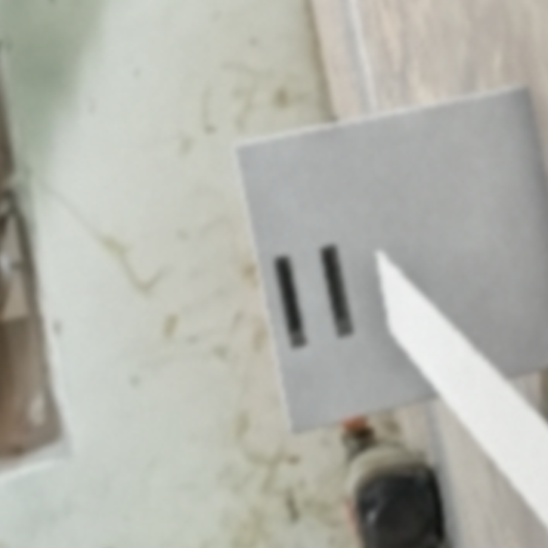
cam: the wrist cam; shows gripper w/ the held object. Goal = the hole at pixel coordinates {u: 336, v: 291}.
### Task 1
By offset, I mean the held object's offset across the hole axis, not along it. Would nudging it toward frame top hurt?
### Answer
Yes
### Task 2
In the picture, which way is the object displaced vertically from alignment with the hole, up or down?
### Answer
Up
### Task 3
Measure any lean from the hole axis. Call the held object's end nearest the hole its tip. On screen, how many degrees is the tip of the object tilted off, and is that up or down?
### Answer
9°, up
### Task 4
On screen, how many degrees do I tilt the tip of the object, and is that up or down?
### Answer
9°, down
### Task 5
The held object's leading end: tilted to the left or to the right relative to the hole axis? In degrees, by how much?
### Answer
Left, 7°
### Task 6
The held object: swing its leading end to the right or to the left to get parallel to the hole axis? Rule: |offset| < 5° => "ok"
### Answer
Right
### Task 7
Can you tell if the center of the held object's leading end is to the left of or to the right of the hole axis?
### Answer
Right
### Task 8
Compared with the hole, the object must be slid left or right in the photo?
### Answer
Left
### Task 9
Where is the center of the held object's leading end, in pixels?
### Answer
(385, 291)
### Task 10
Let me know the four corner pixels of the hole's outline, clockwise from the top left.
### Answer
(319, 247), (335, 244), (353, 334), (337, 338)
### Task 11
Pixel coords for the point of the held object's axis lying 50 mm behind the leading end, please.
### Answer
(452, 366)
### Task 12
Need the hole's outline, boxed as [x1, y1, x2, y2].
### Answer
[319, 244, 353, 338]
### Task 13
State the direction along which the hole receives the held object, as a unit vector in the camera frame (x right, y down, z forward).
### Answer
[-0.19, 0.05, 0.98]
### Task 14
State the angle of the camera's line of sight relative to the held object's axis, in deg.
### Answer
23°
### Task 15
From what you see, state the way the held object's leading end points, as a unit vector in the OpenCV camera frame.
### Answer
[-0.30, -0.11, 0.95]
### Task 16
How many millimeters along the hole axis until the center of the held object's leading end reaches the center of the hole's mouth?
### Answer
Can't tell exactly when looking along the axis: roughly 2 to 32 mm. A look from the side would settle it.
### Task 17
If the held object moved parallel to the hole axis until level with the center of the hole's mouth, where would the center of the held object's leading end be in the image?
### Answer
(370, 276)
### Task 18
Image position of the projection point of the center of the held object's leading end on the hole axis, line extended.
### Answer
(348, 307)
